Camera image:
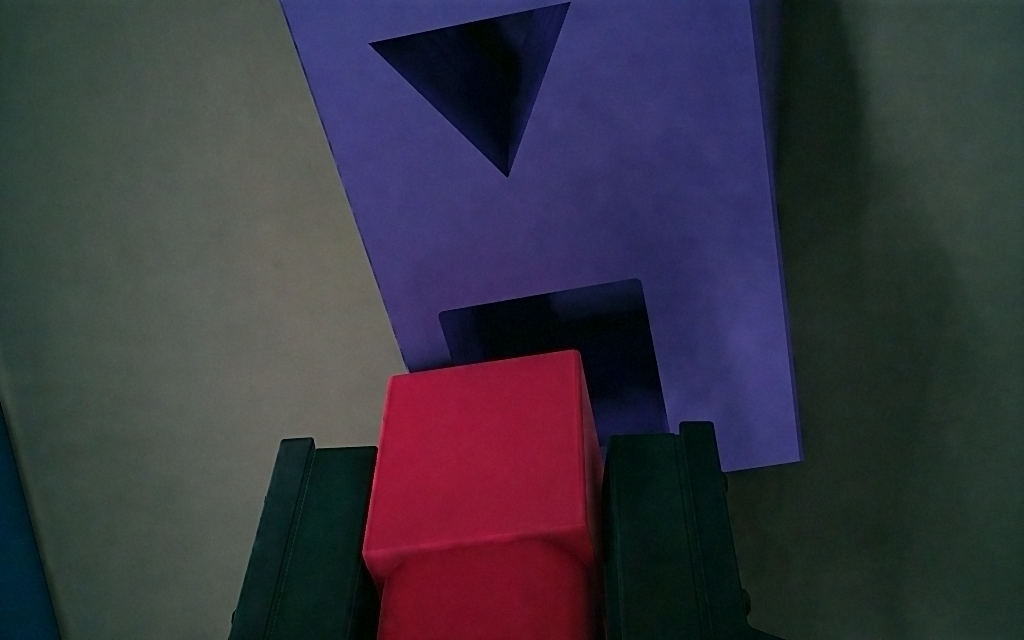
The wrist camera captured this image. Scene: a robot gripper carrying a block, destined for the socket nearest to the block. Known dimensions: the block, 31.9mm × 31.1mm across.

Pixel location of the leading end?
(502, 436)
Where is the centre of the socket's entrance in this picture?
(558, 376)
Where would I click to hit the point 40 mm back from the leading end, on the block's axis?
(495, 625)
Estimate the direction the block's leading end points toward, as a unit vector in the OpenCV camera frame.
[0.02, -0.58, 0.81]
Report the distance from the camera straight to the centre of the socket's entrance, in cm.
20.1 cm
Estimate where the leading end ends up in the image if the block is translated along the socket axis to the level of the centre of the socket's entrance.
(502, 415)
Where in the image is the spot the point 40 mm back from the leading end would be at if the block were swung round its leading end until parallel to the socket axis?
(495, 626)
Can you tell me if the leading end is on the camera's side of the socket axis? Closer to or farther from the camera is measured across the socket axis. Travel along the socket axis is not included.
no
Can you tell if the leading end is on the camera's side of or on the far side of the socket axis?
far side
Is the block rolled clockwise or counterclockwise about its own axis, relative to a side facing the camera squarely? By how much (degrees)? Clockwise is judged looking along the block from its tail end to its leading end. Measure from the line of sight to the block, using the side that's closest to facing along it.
counterclockwise, 13 degrees
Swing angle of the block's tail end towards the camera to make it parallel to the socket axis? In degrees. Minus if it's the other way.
0
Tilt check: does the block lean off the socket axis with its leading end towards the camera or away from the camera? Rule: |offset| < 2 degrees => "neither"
neither
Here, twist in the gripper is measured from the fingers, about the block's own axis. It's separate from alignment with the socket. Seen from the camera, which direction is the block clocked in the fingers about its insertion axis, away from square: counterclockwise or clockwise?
counterclockwise
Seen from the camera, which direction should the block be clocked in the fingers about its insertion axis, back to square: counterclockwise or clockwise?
clockwise
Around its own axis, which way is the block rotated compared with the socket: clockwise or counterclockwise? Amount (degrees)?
clockwise, 1 degree
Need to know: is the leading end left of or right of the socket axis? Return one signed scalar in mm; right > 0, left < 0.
-9.2
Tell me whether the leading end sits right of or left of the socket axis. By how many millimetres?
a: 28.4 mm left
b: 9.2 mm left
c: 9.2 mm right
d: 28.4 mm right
b
